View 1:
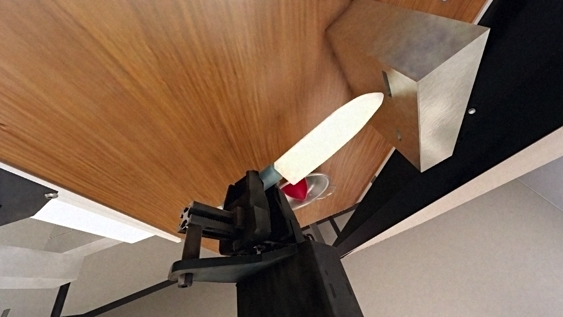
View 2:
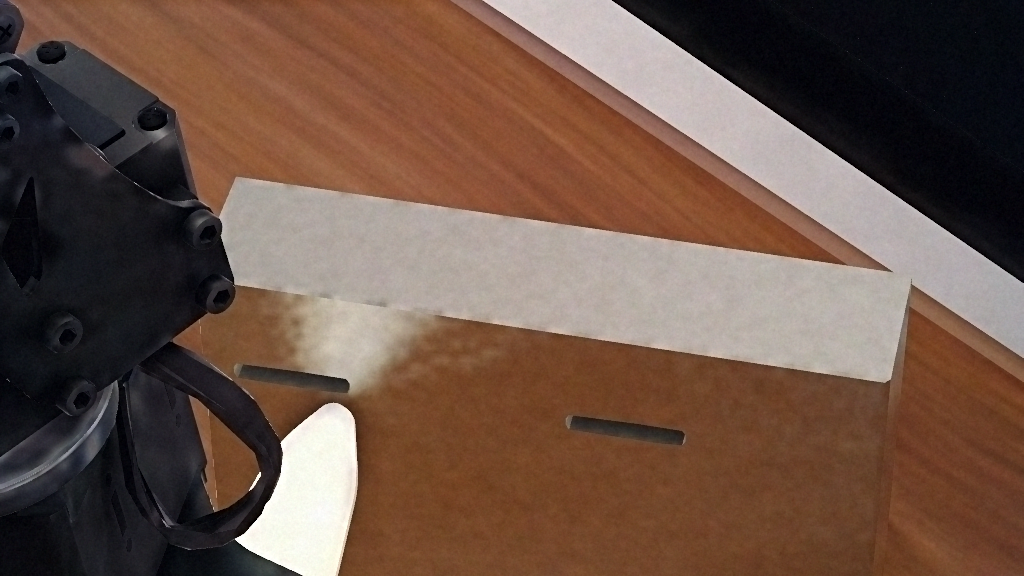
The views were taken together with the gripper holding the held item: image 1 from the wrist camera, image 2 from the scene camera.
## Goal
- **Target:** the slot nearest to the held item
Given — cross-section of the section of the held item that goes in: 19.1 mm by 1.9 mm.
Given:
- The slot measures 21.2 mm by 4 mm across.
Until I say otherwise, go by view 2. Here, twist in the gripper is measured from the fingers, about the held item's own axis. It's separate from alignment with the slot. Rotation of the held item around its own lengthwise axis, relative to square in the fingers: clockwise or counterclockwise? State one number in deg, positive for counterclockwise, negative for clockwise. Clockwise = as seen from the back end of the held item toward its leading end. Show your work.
Across its leading end, its midline runs from x=321, y=405 to x=347, y=402
Square in the fingers, that would run from x=320, y=403 to x=348, y=405
So it's rolled about 14° counterclockwise
=> +14
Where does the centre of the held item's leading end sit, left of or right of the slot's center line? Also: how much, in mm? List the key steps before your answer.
Leading end at x=334, y=404, slot at x=291, y=378
Gap along the axis ≈ 1.8 mm
Pushed straight in, it lands at x=337, y=396
Its miss has a component of 49.0 px right
Scale that way ≈ 5.67 px/mm
Offset = 49.0 / 5.67 = 8.6 mm
=> Right, 8.6 mm
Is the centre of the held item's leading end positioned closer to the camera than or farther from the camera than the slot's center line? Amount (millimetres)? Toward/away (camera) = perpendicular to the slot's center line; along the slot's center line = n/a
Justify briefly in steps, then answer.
View 2: leading end at x=334, y=404, slot at x=291, y=378
View 1: leading end at x=383, y=94, slot at x=387, y=85
Let g be the gap along the axis, d the offset away from view 2's camera, and s the offset to the right in view 2
s ≈ 8.6 mm
In view 2 it looks 1.6 mm out along the axis: 0.74 g + 0.67 d - 0.01 s = 1.6
In view 1 it looks 2.8 mm across the axis (down is positive): -0.93 d + 0.37 s = 2.8
Solving: g = 1.9 mm, d = 0.4 mm
=> Farther, 0.4 mm
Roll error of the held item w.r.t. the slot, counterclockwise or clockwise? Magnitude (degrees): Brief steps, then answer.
Across its leading end, its midline runs from x=321, y=405 to x=347, y=402
Matched to the slot, that would run from x=320, y=401 to x=348, y=406
So it's rolled about 21° counterclockwise
=> Counterclockwise, 21 deg
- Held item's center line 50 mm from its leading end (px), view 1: x=316, y=145
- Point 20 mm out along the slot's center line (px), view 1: x=355, y=109
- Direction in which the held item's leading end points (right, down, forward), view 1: [0.75, -0.59, -0.31]
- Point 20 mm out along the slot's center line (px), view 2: x=261, y=458
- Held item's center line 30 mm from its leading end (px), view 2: x=288, y=526
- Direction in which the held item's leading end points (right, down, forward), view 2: [0.23, -0.67, 0.71]
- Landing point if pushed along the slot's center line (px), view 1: x=386, y=92
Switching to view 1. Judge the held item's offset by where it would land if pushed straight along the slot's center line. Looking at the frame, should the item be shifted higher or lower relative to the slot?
Higher
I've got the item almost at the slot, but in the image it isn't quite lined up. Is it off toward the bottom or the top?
bottom
